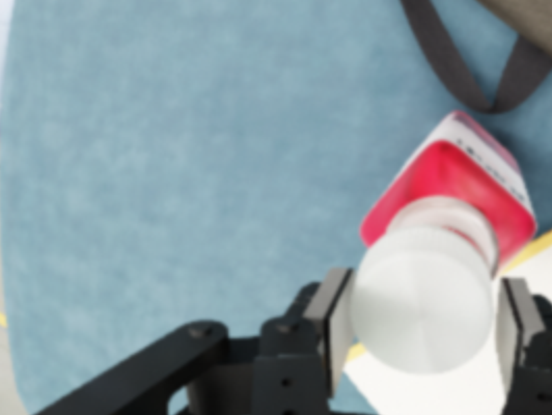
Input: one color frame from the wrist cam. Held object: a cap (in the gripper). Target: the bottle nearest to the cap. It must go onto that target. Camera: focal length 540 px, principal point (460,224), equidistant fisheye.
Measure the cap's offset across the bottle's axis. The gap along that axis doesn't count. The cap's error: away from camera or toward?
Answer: Away from the camera.
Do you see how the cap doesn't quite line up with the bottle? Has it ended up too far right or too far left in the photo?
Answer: It's ended up too far left.
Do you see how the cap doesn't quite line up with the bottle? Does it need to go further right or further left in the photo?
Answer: It needs to go further right.
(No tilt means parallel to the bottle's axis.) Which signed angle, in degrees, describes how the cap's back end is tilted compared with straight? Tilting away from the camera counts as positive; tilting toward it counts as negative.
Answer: +4°
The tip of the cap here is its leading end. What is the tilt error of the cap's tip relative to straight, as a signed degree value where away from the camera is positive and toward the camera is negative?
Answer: -4°
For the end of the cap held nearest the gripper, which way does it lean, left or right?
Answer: right
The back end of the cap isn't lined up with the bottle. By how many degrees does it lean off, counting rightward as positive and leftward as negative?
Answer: +4°
